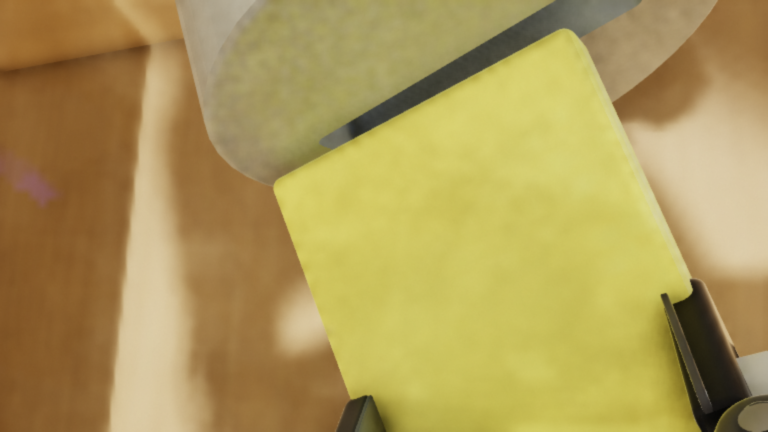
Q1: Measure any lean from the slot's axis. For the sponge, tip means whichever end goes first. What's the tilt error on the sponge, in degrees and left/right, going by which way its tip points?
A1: 2° left
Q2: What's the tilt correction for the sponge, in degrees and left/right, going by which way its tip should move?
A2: 2° right
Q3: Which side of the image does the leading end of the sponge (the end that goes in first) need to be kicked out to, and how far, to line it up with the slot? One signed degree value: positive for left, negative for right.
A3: -2°
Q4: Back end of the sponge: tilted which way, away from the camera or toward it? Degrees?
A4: Away from the camera, 12°
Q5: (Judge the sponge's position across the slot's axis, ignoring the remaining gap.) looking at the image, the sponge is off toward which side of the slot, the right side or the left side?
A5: the left side
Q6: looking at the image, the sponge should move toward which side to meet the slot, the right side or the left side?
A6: the right side
